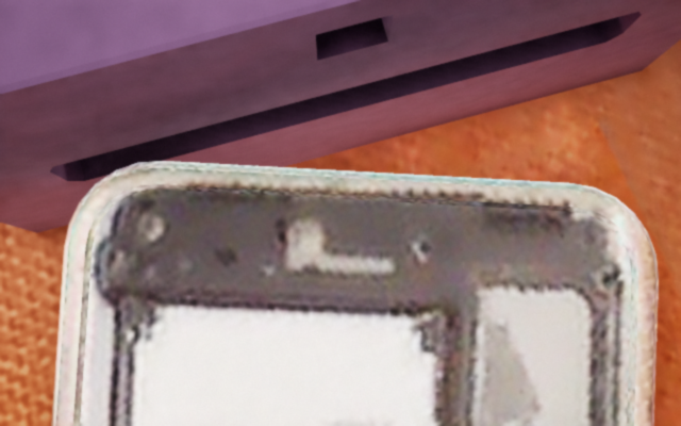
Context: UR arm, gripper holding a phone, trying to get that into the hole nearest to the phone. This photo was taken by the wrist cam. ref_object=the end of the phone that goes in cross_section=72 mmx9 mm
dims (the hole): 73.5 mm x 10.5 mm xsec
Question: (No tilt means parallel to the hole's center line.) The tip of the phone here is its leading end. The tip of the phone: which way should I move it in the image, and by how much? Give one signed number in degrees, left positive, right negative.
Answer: 19°
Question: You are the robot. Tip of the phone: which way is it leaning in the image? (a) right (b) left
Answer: a
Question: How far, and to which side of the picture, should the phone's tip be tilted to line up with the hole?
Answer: 19° to the left
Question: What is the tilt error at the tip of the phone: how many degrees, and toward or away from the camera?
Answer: 3° toward the camera
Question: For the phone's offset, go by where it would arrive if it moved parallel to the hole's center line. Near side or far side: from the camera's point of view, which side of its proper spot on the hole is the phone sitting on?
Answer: Far side
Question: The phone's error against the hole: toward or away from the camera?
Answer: Away
